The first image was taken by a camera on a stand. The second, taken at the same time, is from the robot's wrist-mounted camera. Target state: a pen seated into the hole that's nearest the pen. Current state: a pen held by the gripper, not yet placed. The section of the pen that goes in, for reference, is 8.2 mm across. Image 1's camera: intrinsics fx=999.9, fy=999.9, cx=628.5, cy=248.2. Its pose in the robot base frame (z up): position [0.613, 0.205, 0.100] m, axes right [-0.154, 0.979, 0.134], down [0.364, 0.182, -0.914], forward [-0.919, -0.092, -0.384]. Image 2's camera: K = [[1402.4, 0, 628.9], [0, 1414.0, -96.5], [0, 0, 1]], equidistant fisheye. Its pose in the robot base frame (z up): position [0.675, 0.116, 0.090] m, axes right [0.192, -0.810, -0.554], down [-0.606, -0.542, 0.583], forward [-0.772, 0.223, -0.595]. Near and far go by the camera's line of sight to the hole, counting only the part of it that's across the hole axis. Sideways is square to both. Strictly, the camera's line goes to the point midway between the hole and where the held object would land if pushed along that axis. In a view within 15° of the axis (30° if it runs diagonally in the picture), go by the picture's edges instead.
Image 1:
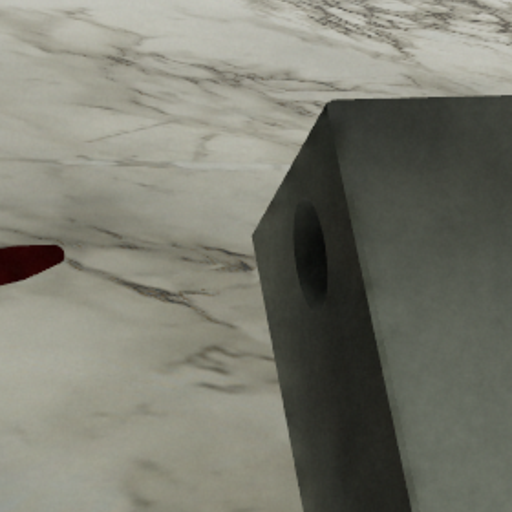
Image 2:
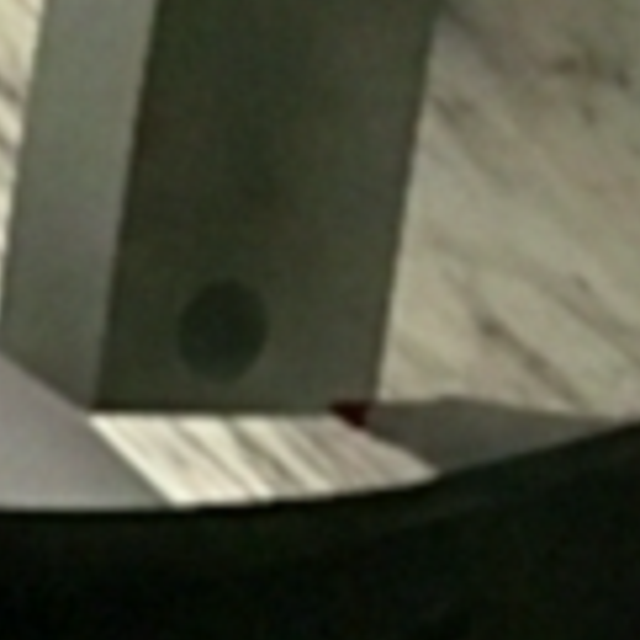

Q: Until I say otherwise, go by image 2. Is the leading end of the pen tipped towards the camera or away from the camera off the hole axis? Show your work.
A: Leading end at (331, 409)
20 mm back along its center line: (479, 440)
If it were straight, that would be at (457, 466)
The difference has a component of 12.5 px away from the camera
At about 7.63 px/mm, that's 12.5 / 7.63 = 1.6 mm
Its tail end leans asin(1.6 / 20) = 5° that way, so its leading end points towards the camera
So: towards

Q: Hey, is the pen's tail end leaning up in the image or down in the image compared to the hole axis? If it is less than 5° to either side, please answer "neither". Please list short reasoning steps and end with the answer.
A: Leading end at (331, 409)
20 mm back along its center line: (479, 440)
If it were straight, that would be at (457, 466)
The difference has a component of 32.4 px up in the image
At about 10.59 px/mm, that's 32.4 / 10.59 = 3.1 mm
Its tail end leans asin(3.1 / 20) = 9° that way, so its leading end points down in the image
So: up
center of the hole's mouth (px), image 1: (309, 255)
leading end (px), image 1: (64, 252)
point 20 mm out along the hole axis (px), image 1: (101, 277)
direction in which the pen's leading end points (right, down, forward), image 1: [0.85, -0.25, 0.45]
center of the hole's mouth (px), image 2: (224, 331)
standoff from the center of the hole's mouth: 22.9 mm
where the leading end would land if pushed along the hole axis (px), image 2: (217, 354)
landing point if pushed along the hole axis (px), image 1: (305, 229)

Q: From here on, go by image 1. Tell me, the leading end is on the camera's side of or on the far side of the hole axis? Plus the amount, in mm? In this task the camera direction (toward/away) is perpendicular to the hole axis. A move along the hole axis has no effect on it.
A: 0.4 mm to the far side

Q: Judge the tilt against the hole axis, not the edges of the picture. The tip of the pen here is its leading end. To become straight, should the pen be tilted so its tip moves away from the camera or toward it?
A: It should be tilted so its tip moves away from the camera.

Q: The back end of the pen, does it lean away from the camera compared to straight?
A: Yes
